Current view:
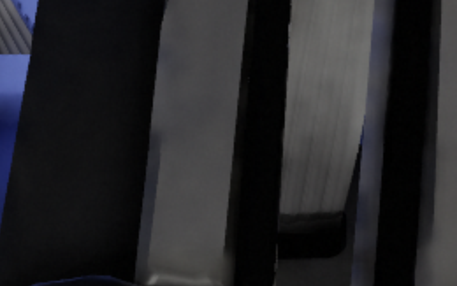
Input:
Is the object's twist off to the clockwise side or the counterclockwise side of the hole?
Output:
counterclockwise

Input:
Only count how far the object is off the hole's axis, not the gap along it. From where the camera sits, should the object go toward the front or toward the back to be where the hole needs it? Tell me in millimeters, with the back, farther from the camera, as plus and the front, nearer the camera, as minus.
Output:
-2 mm

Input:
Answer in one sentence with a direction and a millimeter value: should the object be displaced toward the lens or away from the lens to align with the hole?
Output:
It should be displaced 2 mm toward the lens.

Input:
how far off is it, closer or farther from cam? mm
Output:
farther, 2 mm

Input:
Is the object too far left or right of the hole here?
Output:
right

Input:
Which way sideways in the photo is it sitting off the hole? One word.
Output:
right
